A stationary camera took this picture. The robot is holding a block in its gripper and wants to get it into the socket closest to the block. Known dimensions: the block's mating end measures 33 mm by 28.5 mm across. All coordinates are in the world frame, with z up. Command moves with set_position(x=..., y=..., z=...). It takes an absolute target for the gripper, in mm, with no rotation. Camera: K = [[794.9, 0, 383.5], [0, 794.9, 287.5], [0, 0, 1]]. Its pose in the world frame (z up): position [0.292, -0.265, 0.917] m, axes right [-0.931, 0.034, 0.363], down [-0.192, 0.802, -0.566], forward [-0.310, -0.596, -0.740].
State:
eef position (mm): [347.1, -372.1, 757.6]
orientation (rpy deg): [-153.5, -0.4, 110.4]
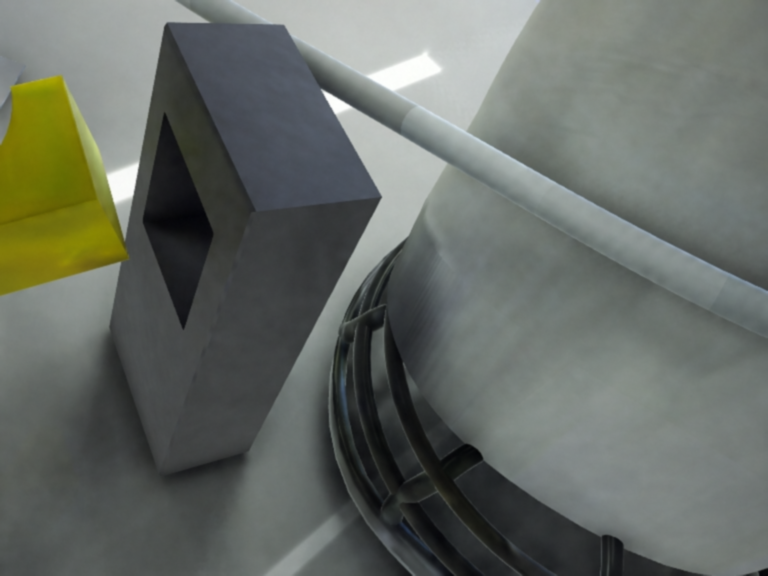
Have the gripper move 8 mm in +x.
set_position(x=355.1, y=-372.1, z=757.6)
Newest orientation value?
[-153.5, -0.4, 110.4]
